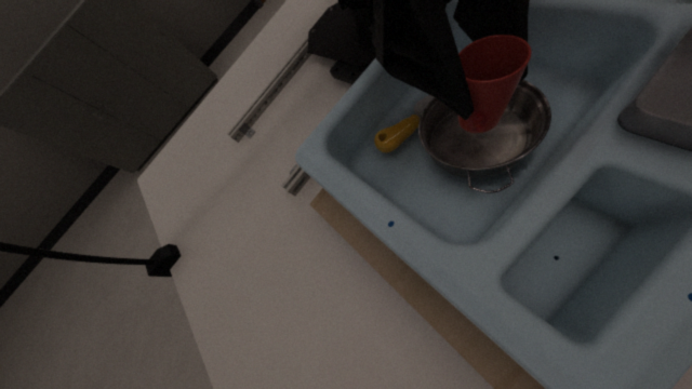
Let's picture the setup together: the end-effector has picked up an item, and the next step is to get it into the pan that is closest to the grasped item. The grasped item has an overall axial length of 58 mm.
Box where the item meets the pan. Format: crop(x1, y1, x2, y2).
crop(320, 40, 560, 280)
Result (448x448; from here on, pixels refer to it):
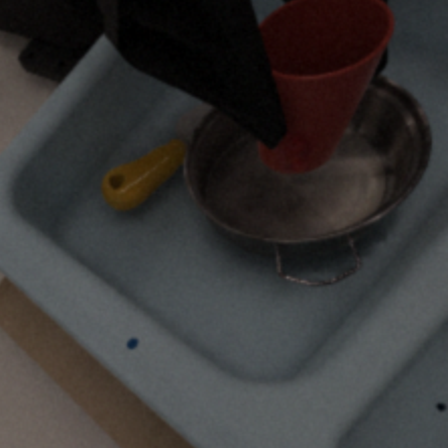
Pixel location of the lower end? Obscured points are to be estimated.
(295, 147)
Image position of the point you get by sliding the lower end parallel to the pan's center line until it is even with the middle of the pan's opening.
(294, 151)
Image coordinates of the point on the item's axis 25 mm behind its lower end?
(303, 106)
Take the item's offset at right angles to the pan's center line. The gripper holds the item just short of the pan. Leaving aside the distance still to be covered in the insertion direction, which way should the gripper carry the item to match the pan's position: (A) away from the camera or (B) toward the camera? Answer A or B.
A
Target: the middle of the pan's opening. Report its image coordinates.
(293, 148)
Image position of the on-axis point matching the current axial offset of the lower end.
(293, 144)
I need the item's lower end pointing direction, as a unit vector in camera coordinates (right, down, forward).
[0.37, 0.40, 0.84]
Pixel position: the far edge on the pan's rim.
(305, 68)
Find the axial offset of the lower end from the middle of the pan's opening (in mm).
2.9 mm
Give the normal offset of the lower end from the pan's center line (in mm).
1.9 mm
